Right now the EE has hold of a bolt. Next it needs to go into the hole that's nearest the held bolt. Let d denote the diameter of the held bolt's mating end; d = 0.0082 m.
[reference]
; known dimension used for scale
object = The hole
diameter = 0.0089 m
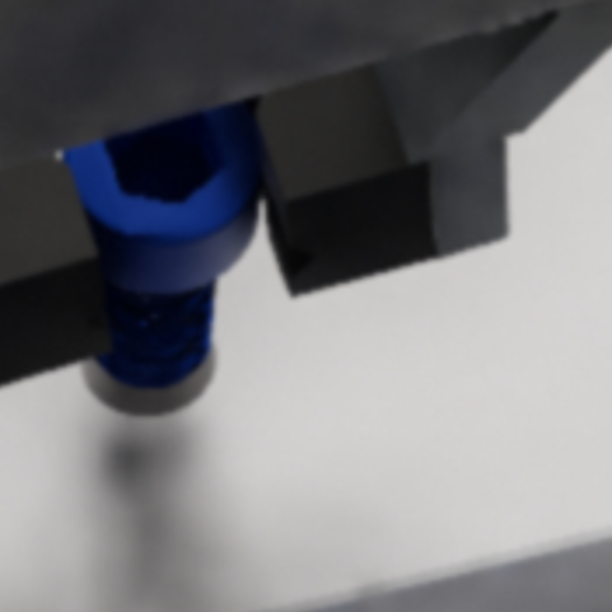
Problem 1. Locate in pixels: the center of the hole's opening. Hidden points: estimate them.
[147, 360]
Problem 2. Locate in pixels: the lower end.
[150, 336]
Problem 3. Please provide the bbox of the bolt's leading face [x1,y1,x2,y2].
[88, 280, 211, 392]
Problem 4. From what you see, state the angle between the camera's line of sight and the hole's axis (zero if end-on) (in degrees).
36
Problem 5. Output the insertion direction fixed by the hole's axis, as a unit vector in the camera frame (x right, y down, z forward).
[0.01, 0.55, 0.83]
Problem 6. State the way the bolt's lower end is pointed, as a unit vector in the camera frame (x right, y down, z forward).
[-0.05, 0.37, 0.93]
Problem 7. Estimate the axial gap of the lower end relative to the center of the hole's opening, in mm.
4.9
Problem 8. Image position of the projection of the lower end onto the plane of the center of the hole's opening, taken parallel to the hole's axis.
[152, 379]
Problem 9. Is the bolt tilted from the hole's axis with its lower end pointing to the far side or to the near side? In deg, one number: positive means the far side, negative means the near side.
12
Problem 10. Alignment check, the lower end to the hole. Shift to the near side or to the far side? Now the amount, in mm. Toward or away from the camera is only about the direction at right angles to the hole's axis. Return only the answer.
1.6 mm to the far side
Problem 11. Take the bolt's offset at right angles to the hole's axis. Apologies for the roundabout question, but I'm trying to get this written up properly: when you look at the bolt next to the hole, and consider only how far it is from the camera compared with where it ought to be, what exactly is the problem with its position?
It's too close to the camera
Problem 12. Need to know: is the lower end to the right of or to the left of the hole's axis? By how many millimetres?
0.2 mm right
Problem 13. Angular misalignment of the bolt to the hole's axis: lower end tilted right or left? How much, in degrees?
3 degrees left
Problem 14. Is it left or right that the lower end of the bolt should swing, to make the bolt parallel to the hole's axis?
Right
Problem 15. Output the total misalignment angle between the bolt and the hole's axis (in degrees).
12
